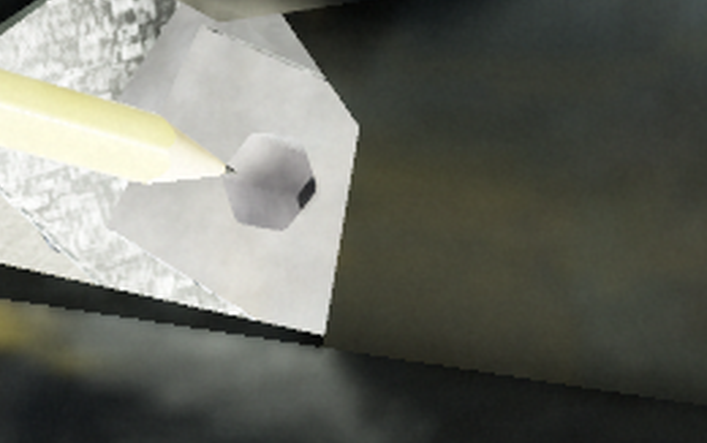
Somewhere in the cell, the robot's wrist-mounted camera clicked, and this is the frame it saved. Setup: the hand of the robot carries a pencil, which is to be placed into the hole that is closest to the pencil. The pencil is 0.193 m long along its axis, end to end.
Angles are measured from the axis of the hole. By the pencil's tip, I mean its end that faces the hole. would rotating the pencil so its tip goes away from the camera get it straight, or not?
yes
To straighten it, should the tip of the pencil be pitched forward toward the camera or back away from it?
The tip should be pitched back away from the camera.
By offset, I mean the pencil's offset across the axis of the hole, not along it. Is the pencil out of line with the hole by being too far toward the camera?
No
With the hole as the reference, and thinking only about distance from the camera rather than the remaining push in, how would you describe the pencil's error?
Further from the camera than the target
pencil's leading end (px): (236, 173)
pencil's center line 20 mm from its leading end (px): (115, 139)
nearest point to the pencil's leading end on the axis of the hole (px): (260, 178)
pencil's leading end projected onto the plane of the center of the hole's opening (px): (244, 175)
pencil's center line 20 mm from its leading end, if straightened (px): (133, 140)
